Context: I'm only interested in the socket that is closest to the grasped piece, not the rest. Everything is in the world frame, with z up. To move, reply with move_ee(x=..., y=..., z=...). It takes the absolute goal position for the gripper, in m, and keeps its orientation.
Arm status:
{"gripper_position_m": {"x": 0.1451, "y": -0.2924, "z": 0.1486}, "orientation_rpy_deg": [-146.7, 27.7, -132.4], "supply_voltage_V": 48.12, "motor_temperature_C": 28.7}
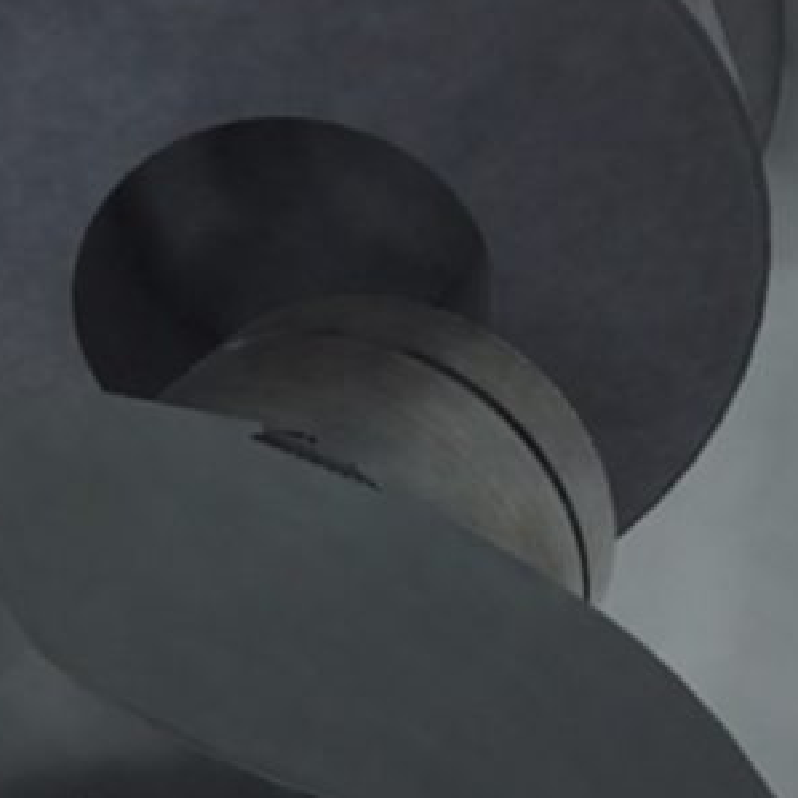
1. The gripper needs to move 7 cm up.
move_ee(x=0.1451, y=-0.2924, z=0.2186)
